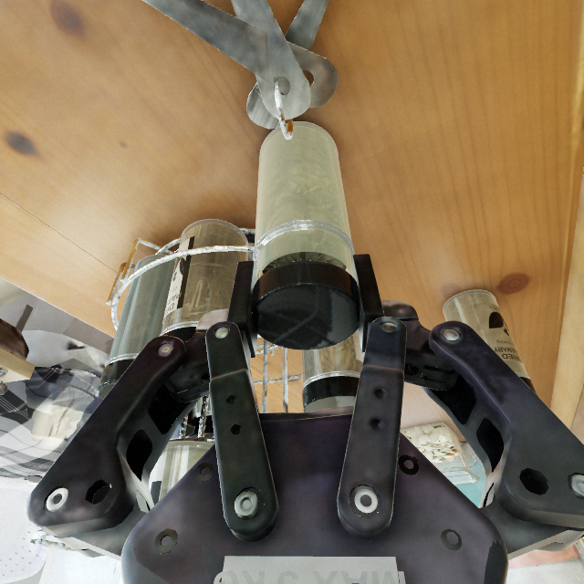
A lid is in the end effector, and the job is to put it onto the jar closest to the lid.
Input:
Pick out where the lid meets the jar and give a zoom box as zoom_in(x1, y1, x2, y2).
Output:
zoom_in(210, 190, 400, 380)
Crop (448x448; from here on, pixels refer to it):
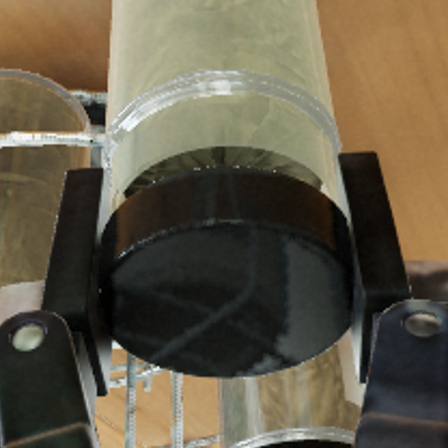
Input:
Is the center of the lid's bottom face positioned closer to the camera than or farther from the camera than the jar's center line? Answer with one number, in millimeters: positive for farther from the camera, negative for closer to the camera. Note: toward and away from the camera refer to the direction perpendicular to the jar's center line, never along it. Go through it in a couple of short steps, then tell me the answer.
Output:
Leading end at (226,254), jar at (224,219)
Gap along the axis ≈ 3.4 mm
Pushed straight on, it lands at (225,239)
Its miss has a component of 19.8 px farther from the camera
Scale that way ≈ 3.4 px/mm
Offset = 19.8 / 3.4 = 5.8 mm
=> 5.8
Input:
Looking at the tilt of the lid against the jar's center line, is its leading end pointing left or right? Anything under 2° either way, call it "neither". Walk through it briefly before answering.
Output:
Leading end at (226,254)
10 mm back along its center line: (227,299)
If it were straight, that would be at (228,301)
The difference has a component of 1.0 px left
At about 5.83 px/mm, that's 1.0 / 5.83 = 0.2 mm
Its rear end leans asin(0.2 / 10) = 1° that way, so its leading end points right
=> neither
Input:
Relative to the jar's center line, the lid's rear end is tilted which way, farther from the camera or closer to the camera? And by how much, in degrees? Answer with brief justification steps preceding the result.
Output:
If it were straight, the lid would be seen about 54° from end-on
It's seen about 51° from end-on
Its rear end leans 54 - 51 = 3° closer to the camera, so its leading end points farther from the camera
=> Closer, 3°
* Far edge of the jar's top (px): (227,283)
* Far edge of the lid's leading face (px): (229,326)
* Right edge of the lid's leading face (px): (353,249)
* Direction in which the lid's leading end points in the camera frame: [0.00, -0.76, 0.65]
